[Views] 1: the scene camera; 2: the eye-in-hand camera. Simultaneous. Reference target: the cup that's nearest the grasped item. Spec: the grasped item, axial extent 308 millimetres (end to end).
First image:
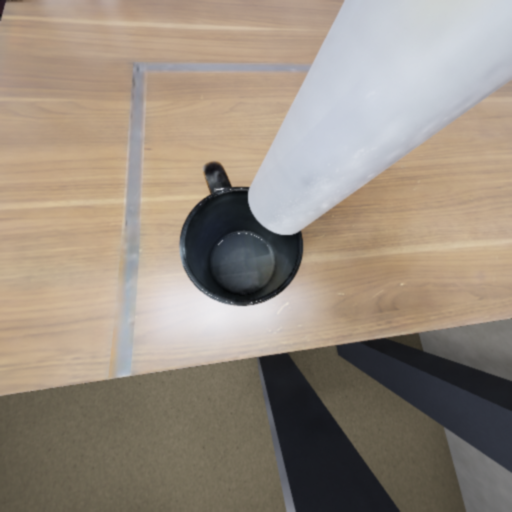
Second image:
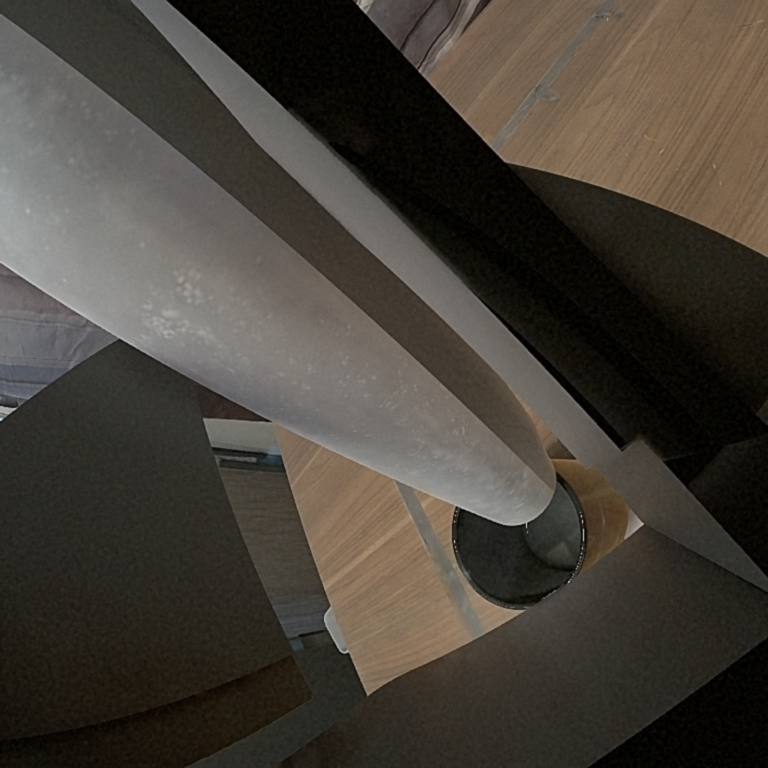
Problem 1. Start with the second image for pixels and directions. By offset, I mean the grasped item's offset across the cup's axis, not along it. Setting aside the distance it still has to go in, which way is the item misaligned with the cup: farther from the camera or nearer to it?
Nearer

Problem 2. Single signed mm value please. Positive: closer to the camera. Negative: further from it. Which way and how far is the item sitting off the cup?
15.2

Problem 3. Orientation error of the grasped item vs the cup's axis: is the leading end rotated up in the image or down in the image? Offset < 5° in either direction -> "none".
down

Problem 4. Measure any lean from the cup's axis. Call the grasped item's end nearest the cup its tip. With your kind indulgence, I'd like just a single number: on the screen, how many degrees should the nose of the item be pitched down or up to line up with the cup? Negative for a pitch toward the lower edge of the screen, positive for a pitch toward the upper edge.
+12°

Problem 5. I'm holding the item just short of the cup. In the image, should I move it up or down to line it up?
down

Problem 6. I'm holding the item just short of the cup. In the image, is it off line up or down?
up

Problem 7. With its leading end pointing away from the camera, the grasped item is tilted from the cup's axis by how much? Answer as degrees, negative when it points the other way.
14

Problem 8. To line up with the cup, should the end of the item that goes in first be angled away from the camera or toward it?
toward
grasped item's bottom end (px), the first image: [278, 205]
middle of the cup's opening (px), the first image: [243, 241]
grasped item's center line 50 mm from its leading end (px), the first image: [336, 138]
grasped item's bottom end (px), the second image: [515, 483]
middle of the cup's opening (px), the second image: [512, 536]
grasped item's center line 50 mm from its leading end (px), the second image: [481, 457]
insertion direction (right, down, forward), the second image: [0.74, 0.17, 0.65]
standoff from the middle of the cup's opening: 14.3 mm
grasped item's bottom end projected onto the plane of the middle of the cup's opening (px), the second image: [527, 482]
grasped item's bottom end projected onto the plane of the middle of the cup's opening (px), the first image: [274, 214]

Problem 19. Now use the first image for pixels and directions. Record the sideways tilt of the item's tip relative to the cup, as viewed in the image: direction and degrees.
Left, 15°

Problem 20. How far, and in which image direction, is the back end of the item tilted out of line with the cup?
15° to the right
